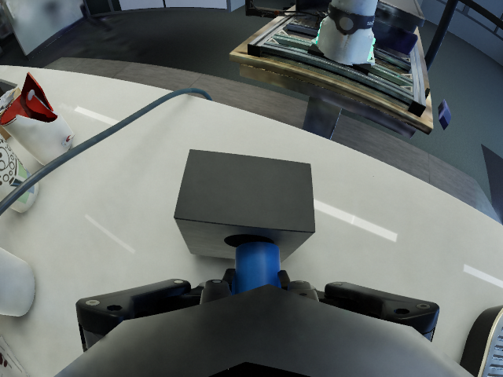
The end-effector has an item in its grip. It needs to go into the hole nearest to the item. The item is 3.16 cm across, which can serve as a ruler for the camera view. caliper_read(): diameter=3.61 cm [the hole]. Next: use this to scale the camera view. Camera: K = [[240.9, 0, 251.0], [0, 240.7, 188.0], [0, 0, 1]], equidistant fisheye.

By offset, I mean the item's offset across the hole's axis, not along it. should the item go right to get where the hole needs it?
no

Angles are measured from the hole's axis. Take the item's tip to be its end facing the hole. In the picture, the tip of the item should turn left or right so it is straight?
right

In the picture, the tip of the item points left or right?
left

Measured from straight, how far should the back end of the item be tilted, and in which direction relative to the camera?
5.8°, away from the camera
